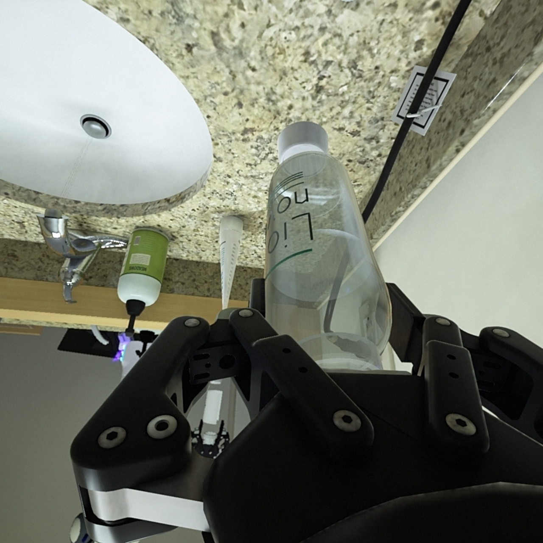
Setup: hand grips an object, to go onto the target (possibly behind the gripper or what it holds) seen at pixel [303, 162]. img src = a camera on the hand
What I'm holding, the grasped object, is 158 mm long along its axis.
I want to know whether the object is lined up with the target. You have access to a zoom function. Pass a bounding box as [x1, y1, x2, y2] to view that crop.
[160, 60, 460, 360]
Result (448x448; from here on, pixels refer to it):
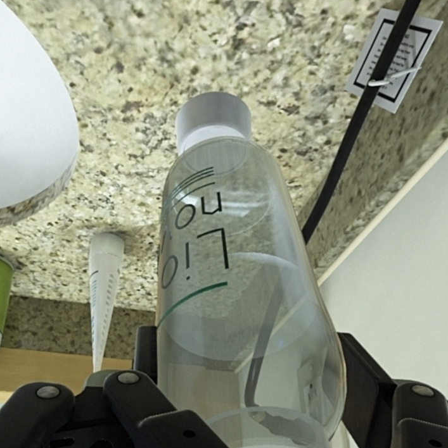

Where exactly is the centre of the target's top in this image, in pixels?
[214, 153]

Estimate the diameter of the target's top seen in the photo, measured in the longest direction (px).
72 px

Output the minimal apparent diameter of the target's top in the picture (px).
53 px

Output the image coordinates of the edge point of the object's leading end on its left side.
[164, 195]

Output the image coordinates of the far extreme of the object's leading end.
[225, 236]

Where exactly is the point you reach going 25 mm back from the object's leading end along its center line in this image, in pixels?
[226, 221]

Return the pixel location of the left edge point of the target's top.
[179, 155]

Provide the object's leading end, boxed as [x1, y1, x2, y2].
[164, 134, 281, 236]

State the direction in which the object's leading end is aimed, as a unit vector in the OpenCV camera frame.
[0.01, -0.72, 0.69]

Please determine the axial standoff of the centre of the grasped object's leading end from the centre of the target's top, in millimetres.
14.4 mm

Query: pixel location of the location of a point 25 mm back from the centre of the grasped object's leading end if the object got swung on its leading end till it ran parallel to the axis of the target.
[224, 232]

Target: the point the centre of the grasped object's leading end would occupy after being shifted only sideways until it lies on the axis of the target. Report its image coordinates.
[215, 176]

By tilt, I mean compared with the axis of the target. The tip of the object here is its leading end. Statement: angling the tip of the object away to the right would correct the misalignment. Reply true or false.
true

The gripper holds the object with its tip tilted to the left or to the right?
The tip is tilted to the left.

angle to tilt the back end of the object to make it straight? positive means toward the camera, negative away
-15.6°

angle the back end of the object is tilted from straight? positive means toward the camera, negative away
+15.6°

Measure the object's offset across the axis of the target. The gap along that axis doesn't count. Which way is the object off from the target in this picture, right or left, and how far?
Right, 3.1 mm

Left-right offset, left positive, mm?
-3.1 mm

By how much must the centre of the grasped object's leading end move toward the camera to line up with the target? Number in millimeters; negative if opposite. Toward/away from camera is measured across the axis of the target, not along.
9.1

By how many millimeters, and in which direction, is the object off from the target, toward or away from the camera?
9.1 mm away from the camera
